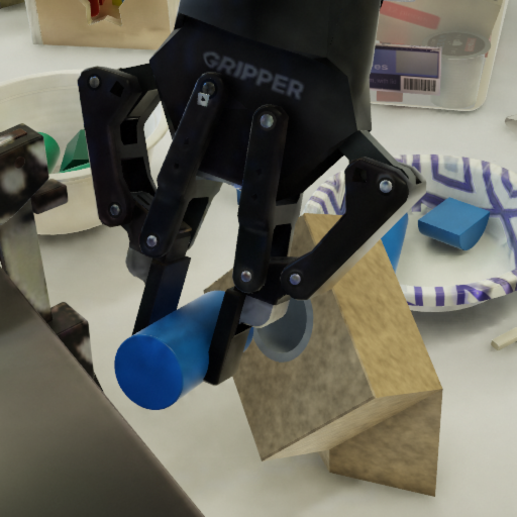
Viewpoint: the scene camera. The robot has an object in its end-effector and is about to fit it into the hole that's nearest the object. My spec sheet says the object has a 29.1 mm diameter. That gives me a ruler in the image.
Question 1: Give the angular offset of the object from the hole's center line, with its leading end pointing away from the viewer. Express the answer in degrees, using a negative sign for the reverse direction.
19
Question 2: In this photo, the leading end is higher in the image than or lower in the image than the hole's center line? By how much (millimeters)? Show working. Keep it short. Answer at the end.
Leading end at (222, 323), hole at (280, 316)
Gap along the axis ≈ 33.2 mm
Pushed straight in, it lands at (279, 321)
Its miss has a component of 4.4 px toward the bottom of the picture
Scale that way ≈ 2.31 px/mm
Offset = 4.4 / 2.31 = 1.9 mm
So: Lower, 1.9 mm
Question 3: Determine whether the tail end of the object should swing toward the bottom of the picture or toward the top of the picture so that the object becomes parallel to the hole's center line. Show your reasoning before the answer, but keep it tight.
Leading end at (222, 323)
50 mm back along its center line: (162, 364)
If it were straight, that would be at (125, 328)
The difference has a component of 37.2 px toward the bottom of the picture
At about 2.69 px/mm, that's 37.2 / 2.69 = 13.8 mm
Its tail end leans asin(13.8 / 50) = 16° that way, so its leading end points toward the top of the picture
So: Up
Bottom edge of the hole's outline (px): (281, 353)
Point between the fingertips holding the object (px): (182, 362)
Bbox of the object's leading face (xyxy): [191, 289, 254, 357]
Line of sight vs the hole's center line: 44°
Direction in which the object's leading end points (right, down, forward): [0.42, -0.24, 0.88]
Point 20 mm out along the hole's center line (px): (246, 318)
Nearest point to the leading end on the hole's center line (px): (223, 319)
